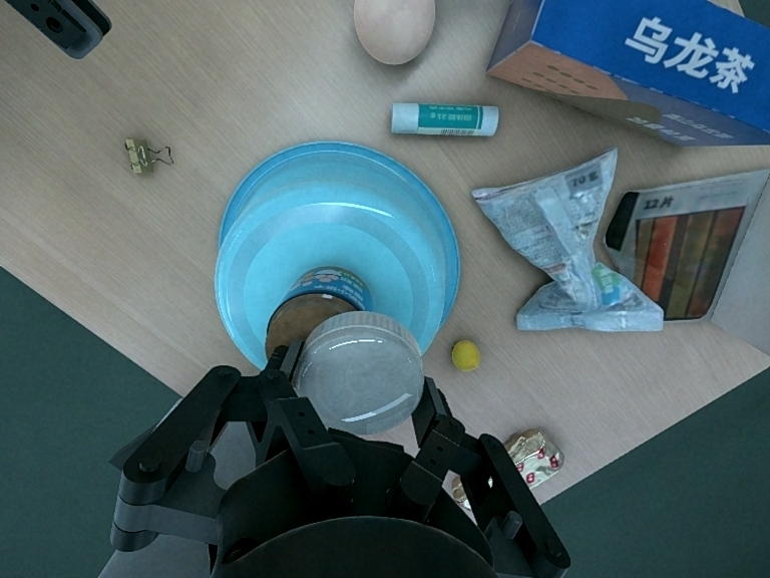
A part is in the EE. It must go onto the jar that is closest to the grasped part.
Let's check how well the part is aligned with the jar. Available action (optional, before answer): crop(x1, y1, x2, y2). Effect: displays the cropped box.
crop(240, 180, 530, 470)
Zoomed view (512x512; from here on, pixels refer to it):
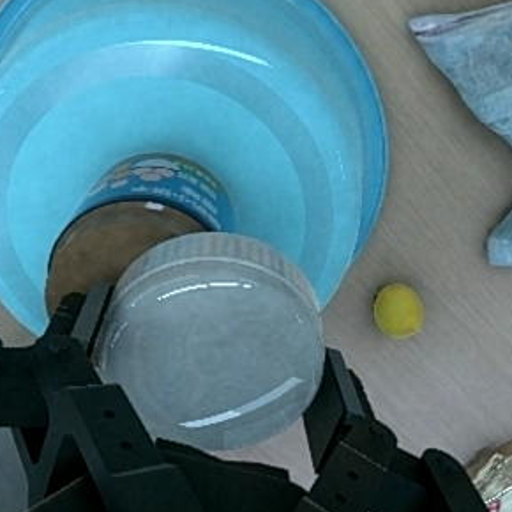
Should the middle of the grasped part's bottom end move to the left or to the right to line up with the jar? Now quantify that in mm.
28 mm left
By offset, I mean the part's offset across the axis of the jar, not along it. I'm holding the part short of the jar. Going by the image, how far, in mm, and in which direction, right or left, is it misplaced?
28 mm, right
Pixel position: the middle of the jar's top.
[134, 304]
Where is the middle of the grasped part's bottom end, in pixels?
[215, 323]
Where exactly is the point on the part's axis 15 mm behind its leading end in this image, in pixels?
[213, 353]
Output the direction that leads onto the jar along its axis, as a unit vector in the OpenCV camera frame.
[-0.01, -0.38, 0.93]
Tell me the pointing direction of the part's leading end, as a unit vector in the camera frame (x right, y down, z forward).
[-0.02, -0.42, 0.91]
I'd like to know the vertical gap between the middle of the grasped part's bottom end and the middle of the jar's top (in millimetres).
9
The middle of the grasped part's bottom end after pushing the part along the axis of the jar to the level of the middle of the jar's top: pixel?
[216, 309]
